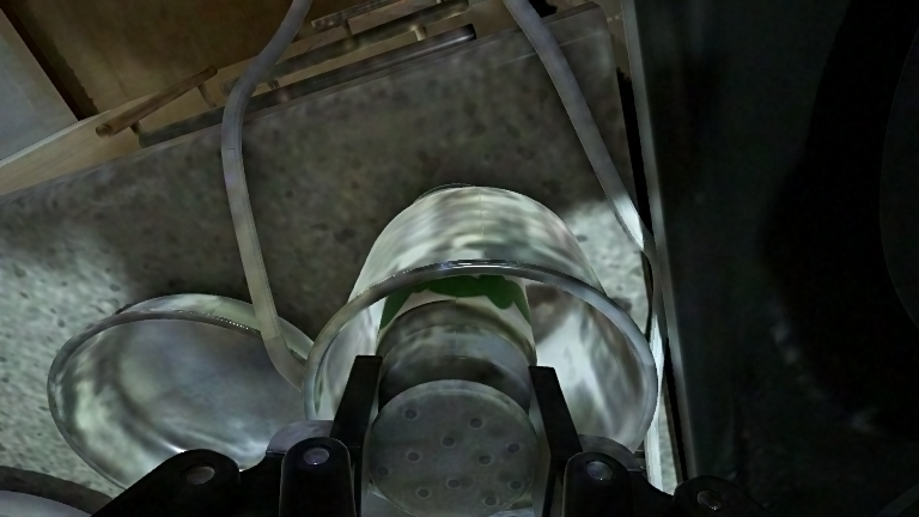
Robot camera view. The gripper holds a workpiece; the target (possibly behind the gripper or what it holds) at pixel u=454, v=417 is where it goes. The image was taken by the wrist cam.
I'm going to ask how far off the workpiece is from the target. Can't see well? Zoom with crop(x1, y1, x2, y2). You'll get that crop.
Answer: crop(290, 177, 630, 517)
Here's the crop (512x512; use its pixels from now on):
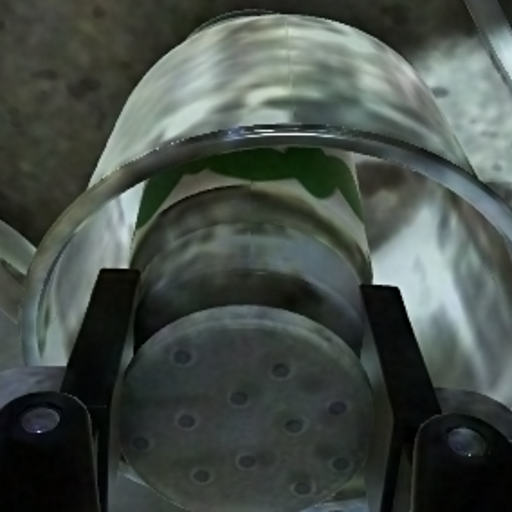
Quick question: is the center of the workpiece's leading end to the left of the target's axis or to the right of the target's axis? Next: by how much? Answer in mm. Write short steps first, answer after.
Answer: Leading end at (245, 405), target at (247, 362)
Gap along the axis ≈ 11.4 mm
Pushed straight on, it lands at (247, 350)
Its miss has a component of 0.9 px left
Scale that way ≈ 6.01 px/mm
Offset = 0.9 / 6.01 = 0.1 mm
Answer: left, 0.1 mm
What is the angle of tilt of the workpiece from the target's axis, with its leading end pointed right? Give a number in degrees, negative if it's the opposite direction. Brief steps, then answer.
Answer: Leading end at (245, 405)
10 mm back along its center line: (244, 456)
If it were straight, that would be at (244, 462)
The difference has a component of 0.1 px right
At about 6.99 px/mm, that's 0.1 / 6.99 = 0.0 mm
Its back end leans asin(0.0 / 10) = 0° that way
Answer: 0
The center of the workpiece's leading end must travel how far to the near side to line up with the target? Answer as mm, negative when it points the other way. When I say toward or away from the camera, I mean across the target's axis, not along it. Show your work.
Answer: Leading end at (245, 405), target at (247, 362)
Gap along the axis ≈ 11.4 mm
Pushed straight on, it lands at (247, 350)
Its miss has a component of 12.5 px to the near side
Scale that way ≈ 4.26 px/mm
Offset = 12.5 / 4.26 = 2.9 mm
Answer: -2.9
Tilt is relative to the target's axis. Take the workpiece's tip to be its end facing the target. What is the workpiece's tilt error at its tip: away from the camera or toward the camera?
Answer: The tip is off by 7° away from the camera.
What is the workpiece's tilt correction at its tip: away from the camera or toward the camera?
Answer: The tip needs 7° toward the camera.
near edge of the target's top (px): (250, 268)
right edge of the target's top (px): (370, 365)
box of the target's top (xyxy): [125, 270, 370, 442]
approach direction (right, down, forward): [0.01, -0.52, 0.86]
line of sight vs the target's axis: 47°
